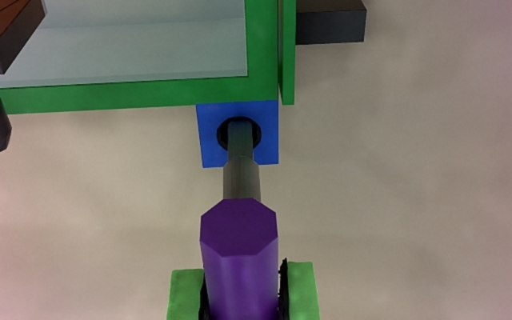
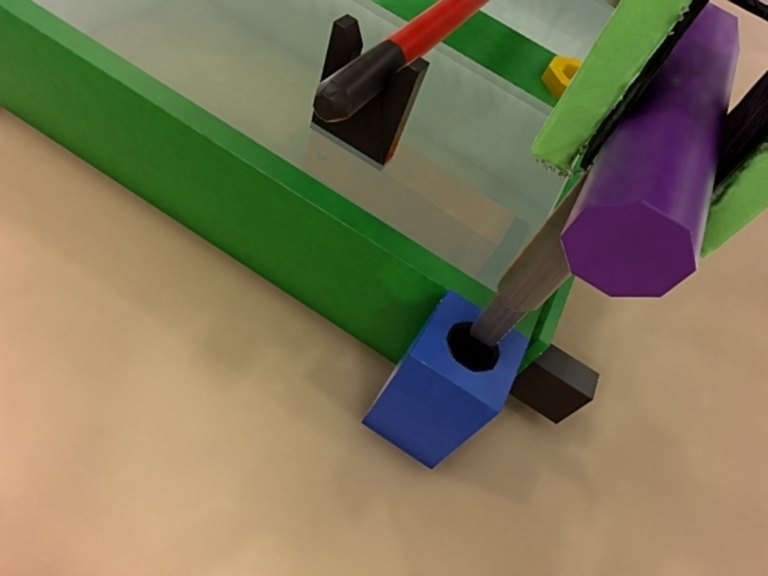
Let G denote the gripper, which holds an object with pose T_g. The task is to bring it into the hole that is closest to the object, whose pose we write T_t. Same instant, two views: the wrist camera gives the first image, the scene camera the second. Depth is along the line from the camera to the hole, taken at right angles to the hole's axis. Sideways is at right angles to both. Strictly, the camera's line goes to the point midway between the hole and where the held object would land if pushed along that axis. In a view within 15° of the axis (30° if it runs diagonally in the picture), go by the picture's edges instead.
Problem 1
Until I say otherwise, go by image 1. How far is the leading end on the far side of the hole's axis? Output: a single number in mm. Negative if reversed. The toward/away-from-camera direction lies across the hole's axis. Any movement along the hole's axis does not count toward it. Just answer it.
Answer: -4
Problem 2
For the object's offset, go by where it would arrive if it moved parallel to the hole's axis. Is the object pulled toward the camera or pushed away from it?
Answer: pulled
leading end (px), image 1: (240, 127)
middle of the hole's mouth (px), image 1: (238, 135)
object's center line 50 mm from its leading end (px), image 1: (243, 241)
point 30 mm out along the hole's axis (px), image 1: (241, 191)
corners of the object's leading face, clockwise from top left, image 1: (229, 120), (249, 119), (250, 135), (230, 136)
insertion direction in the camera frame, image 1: [-0.05, -0.61, 0.79]
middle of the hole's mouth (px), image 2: (473, 346)
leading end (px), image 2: (483, 332)
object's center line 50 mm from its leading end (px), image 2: (584, 218)
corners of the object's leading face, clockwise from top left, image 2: (477, 317), (498, 330), (489, 348), (467, 335)
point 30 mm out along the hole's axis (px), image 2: (528, 283)
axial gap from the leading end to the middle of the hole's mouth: 2 mm
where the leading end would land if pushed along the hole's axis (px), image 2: (480, 336)
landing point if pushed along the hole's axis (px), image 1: (239, 124)
